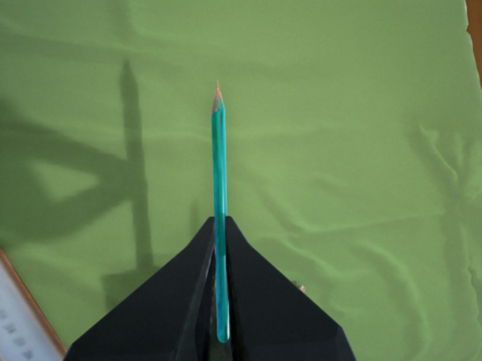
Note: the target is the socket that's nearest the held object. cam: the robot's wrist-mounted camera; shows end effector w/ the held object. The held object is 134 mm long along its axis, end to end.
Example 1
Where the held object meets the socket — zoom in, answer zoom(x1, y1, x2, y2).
zoom(180, 261, 280, 361)
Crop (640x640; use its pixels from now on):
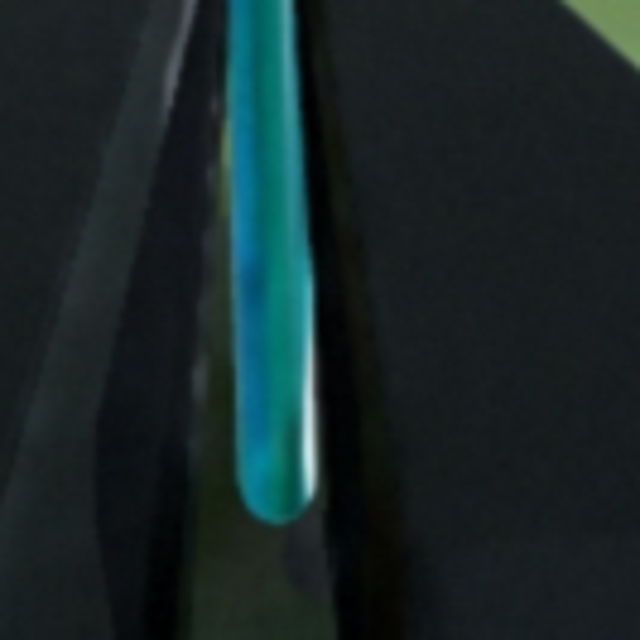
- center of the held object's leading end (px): (276, 492)
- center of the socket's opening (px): (325, 553)
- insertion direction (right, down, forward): [0.13, 0.98, 0.12]
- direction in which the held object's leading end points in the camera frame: [0.01, 0.99, 0.12]
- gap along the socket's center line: 2.6 mm
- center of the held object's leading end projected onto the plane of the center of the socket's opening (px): (281, 520)
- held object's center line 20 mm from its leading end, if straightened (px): (244, 275)
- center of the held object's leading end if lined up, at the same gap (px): (321, 524)
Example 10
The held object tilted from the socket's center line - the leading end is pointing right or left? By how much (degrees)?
left, 6 degrees
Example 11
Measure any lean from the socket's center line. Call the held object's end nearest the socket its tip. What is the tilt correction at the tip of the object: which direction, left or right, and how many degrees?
Right, 6°
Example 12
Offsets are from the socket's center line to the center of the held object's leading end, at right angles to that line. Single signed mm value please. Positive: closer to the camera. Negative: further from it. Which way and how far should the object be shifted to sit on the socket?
4.5
